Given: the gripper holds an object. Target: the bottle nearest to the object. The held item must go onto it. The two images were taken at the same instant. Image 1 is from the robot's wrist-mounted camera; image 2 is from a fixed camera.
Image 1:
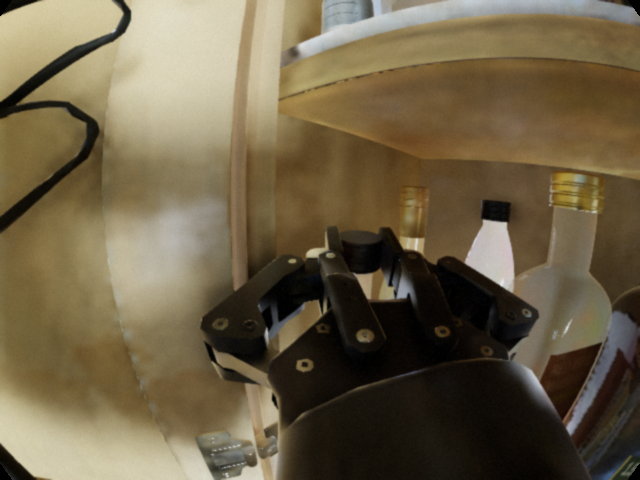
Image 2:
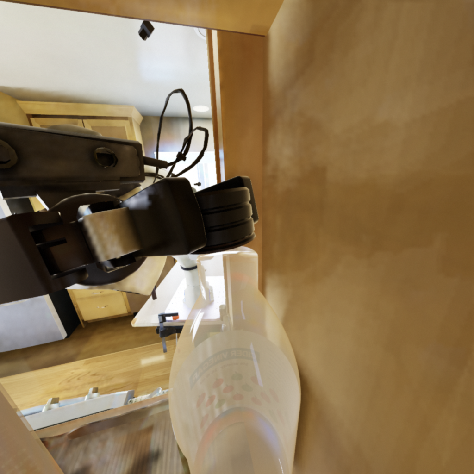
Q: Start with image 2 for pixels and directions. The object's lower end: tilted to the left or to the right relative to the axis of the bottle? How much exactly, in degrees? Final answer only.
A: right, 6 degrees
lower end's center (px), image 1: (357, 264)
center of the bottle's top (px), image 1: (353, 272)
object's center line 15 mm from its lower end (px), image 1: (359, 242)
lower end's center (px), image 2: (218, 241)
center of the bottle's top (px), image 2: (227, 256)
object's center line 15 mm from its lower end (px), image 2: (211, 203)
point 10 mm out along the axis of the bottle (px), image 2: (225, 233)
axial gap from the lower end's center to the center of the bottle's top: 6.7 mm
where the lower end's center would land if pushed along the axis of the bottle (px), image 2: (219, 256)
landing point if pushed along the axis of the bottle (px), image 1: (356, 274)
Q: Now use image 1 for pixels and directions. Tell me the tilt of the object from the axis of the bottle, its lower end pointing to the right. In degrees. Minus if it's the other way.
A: -1
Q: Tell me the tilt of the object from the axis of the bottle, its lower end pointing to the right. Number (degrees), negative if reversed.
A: -1
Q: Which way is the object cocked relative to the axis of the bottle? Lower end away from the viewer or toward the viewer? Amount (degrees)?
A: away, 8 degrees
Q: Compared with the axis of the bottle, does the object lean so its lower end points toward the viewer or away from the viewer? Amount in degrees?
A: away, 8 degrees
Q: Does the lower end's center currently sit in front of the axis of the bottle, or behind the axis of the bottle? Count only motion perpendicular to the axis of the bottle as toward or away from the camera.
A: in front
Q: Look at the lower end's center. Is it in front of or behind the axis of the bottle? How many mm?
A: in front, 2.4 mm
